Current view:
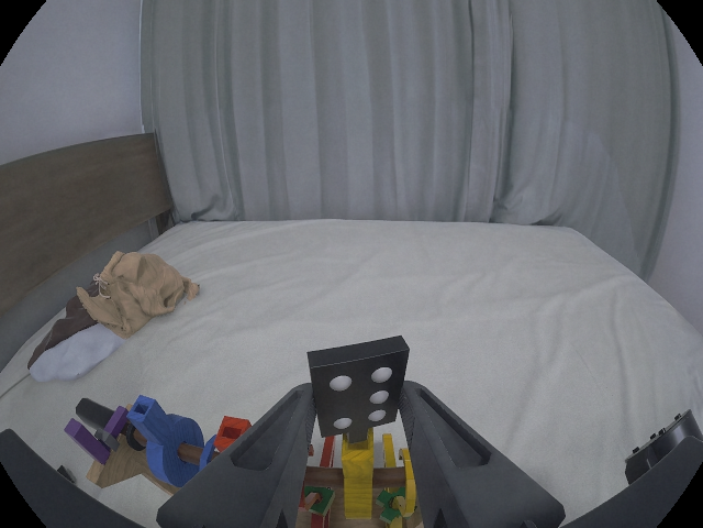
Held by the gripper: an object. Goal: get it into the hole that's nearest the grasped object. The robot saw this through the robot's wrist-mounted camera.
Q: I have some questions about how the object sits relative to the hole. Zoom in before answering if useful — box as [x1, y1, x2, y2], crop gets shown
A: [320, 360, 430, 470]
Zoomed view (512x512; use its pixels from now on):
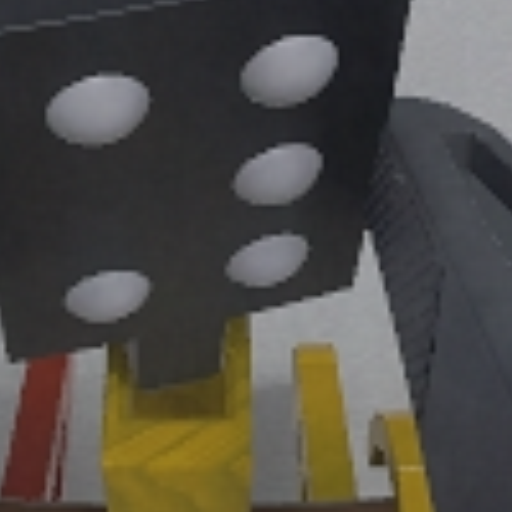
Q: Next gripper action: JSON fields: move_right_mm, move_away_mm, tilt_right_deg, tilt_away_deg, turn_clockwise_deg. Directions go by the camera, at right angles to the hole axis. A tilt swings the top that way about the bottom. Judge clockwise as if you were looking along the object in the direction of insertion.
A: {"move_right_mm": 0.4, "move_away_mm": 0.3, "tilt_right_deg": -2, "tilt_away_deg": 1, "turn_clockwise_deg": 16}
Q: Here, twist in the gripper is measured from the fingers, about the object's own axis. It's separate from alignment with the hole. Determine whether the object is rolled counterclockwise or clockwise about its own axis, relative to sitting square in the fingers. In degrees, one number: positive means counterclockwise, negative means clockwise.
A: 15
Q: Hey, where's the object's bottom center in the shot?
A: (173, 374)
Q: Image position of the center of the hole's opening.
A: (178, 386)
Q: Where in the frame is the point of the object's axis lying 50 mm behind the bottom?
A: (181, 33)
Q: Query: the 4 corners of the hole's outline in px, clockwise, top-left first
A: (126, 355), (230, 355), (231, 417), (123, 416)
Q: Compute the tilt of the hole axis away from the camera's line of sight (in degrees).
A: 27°
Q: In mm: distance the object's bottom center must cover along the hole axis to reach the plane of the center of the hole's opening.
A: 3.2 mm
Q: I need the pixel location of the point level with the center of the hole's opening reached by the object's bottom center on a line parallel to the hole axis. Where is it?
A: (174, 388)
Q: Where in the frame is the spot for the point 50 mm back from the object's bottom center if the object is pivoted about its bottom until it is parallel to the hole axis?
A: (159, 27)
